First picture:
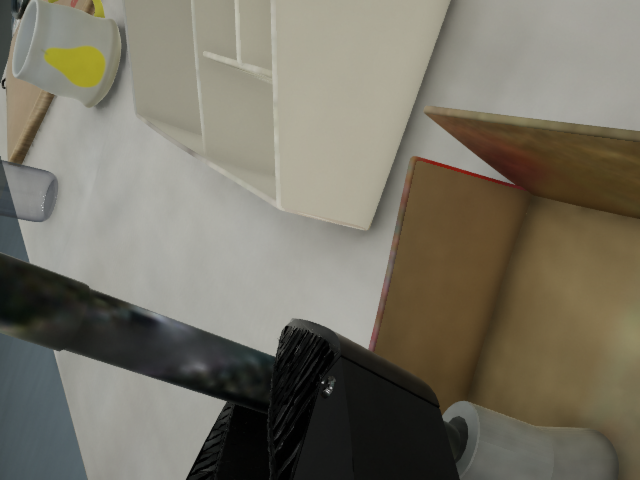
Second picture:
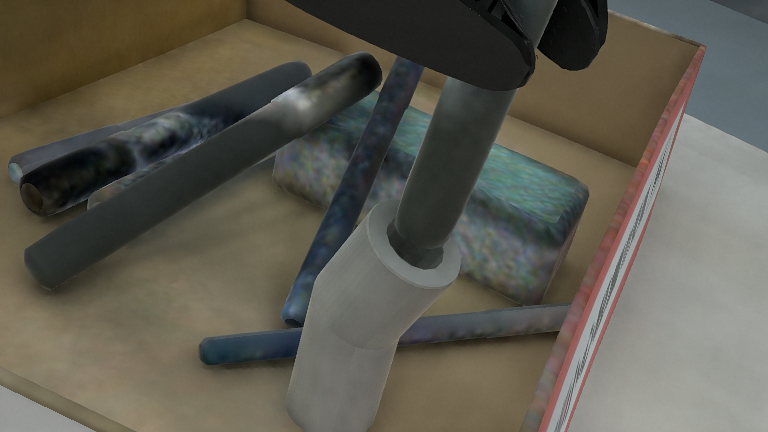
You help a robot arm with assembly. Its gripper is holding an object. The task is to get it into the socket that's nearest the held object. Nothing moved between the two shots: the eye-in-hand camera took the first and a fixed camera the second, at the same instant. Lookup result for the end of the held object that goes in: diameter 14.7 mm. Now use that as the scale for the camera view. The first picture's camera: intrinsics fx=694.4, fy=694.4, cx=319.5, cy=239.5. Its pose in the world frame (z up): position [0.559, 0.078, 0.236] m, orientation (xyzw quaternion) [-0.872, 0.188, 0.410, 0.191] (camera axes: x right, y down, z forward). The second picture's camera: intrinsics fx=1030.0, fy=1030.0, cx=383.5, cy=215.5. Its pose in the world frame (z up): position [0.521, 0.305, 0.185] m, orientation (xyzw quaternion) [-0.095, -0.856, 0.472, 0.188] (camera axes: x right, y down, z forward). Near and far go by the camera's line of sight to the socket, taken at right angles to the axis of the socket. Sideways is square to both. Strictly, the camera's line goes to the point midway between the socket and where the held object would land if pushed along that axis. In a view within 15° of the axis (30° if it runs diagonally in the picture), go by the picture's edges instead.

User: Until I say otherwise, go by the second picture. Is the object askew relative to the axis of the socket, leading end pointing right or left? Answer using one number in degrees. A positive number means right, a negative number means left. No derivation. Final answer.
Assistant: 14
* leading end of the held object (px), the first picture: (447, 445)
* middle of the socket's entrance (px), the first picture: (453, 441)
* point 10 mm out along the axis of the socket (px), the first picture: (426, 431)
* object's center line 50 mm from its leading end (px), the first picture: (322, 402)
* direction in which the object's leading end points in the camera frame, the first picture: [0.78, 0.38, 0.49]
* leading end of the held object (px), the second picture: (419, 232)
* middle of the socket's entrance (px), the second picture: (415, 242)
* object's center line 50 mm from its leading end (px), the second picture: (489, 63)
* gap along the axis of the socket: 1.6 mm
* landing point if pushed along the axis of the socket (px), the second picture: (416, 236)
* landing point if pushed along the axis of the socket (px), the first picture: (451, 447)
